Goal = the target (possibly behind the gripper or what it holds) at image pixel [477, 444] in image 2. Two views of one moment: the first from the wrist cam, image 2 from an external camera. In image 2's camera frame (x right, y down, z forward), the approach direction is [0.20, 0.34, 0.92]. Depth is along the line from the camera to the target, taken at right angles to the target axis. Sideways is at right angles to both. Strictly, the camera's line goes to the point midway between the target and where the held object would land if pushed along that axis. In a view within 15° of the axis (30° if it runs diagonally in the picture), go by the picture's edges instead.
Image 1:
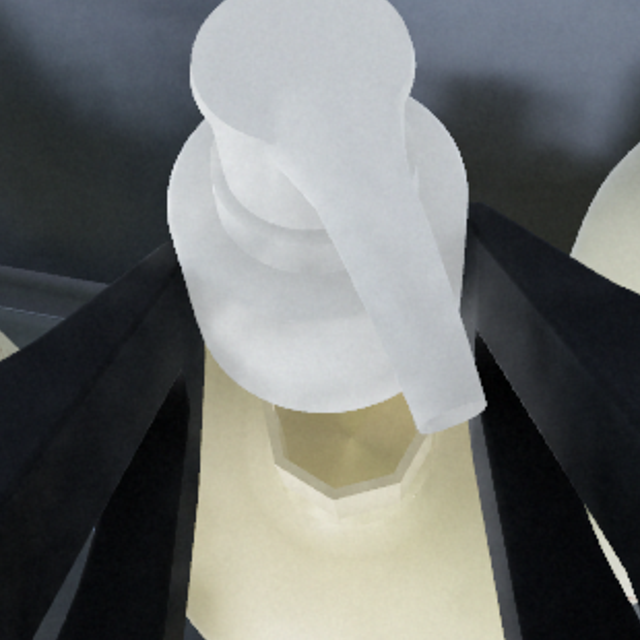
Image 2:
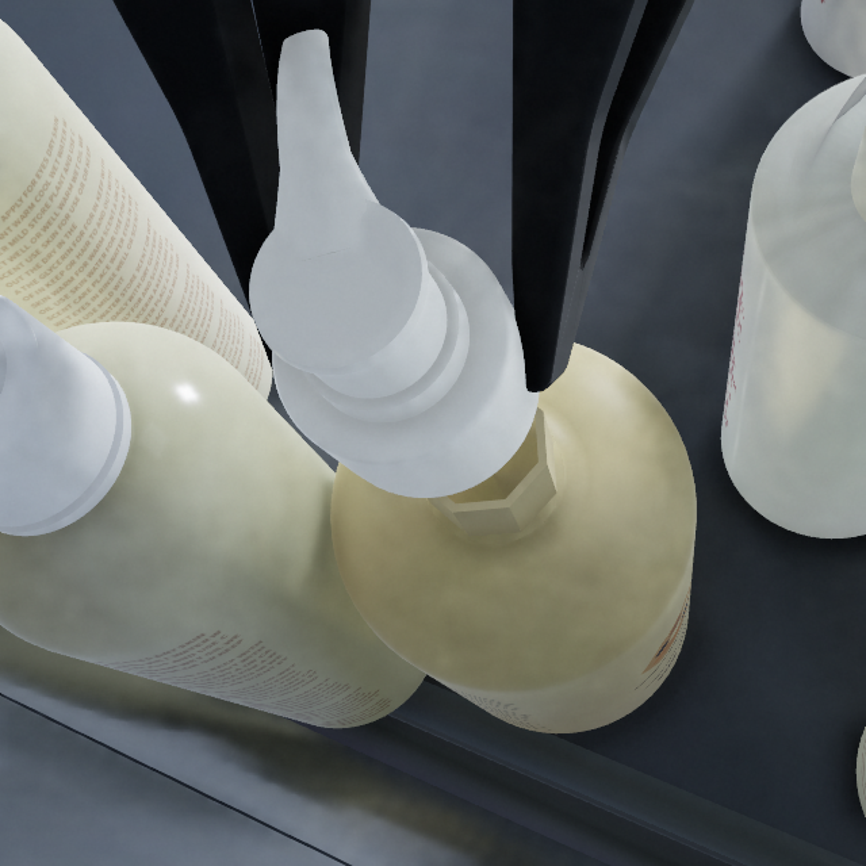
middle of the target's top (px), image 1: [346, 410]
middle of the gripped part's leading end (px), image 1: [328, 285]
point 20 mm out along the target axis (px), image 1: [338, 369]
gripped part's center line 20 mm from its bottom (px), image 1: [316, 187]
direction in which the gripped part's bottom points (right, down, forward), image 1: [0.04, 0.56, 0.83]
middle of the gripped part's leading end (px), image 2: [428, 388]
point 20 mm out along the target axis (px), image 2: [455, 400]
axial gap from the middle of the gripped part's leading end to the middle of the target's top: 3.6 cm
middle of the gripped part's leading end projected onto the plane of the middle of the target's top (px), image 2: [474, 471]
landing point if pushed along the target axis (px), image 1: [343, 377]

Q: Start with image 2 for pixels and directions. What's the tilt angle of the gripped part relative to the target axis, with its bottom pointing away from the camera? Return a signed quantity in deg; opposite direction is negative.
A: 5

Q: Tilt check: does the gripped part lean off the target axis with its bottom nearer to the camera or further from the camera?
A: further

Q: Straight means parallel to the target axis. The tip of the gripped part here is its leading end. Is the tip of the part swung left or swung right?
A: It's swung right.

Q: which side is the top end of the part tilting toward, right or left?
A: left

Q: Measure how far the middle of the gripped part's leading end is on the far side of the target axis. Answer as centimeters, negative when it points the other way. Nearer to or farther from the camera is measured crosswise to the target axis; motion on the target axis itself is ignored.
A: -0.4

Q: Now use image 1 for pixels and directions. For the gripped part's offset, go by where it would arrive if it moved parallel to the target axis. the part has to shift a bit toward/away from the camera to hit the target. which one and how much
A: toward, 5 mm
